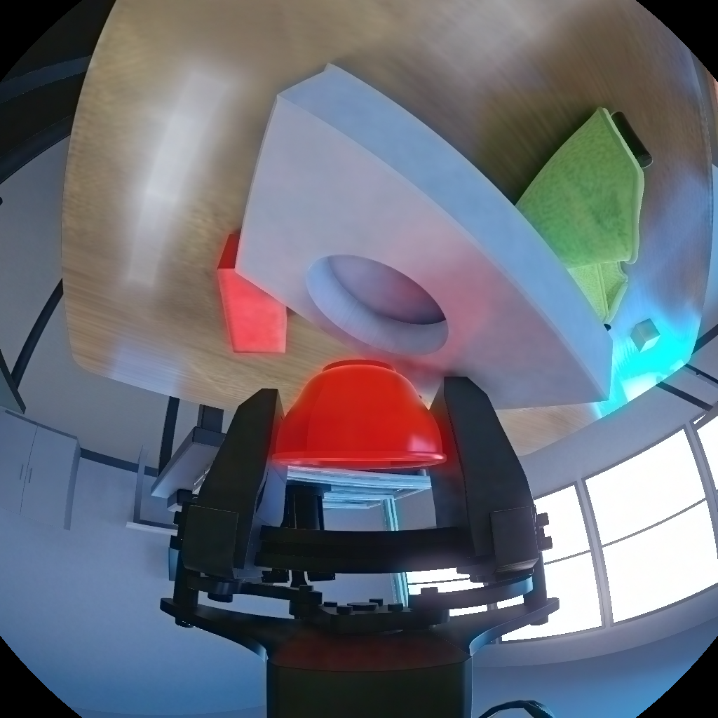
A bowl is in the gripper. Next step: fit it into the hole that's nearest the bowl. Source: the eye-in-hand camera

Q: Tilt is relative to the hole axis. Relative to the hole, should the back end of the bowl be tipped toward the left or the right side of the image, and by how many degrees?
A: Toward the left side, 25 degrees
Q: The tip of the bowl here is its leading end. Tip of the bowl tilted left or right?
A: Left
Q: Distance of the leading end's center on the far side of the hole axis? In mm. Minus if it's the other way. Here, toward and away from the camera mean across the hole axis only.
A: +19.2
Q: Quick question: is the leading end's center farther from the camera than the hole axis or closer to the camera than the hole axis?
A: Farther
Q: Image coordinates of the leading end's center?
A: (358, 373)
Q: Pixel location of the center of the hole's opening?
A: (373, 312)
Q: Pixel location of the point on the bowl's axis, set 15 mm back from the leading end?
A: (358, 423)
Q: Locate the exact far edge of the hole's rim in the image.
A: (360, 340)
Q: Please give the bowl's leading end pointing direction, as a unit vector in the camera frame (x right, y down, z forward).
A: [0.00, -0.92, 0.38]
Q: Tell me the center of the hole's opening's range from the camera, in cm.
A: 7.8 cm
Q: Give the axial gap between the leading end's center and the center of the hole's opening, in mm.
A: 9.7
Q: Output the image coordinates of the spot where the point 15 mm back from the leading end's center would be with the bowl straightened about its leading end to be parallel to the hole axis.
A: (335, 418)
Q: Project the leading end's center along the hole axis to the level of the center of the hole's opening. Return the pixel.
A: (372, 346)
